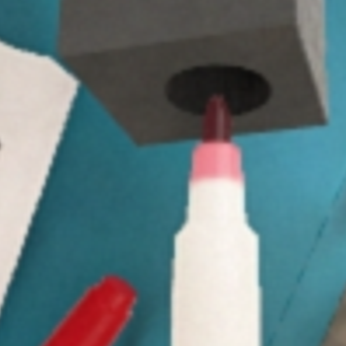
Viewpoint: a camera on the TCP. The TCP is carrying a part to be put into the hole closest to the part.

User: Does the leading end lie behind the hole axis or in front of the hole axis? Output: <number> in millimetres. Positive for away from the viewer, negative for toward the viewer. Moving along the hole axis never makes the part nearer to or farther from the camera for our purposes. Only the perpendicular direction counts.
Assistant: -0.4
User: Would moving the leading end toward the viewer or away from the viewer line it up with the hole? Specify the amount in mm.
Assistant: 0.4 mm away
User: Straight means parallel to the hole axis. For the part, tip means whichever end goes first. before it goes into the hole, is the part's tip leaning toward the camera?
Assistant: yes
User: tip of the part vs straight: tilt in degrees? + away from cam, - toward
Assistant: -4°
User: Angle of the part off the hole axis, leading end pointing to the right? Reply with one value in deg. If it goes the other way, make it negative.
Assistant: 0
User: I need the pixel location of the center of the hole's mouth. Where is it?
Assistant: [218, 92]
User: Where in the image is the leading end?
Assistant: [217, 96]
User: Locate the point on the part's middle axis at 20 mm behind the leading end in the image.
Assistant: [216, 227]
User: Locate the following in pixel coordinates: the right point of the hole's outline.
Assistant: [272, 92]
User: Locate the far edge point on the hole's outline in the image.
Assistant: [217, 117]
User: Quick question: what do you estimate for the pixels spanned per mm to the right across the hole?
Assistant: 6.7
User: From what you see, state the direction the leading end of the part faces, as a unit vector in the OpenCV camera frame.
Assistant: [0.00, -0.98, 0.22]
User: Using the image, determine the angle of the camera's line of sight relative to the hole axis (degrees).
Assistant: 62
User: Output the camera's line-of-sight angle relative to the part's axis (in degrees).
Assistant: 66
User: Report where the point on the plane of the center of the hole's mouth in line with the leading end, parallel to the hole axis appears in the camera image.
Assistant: [217, 91]
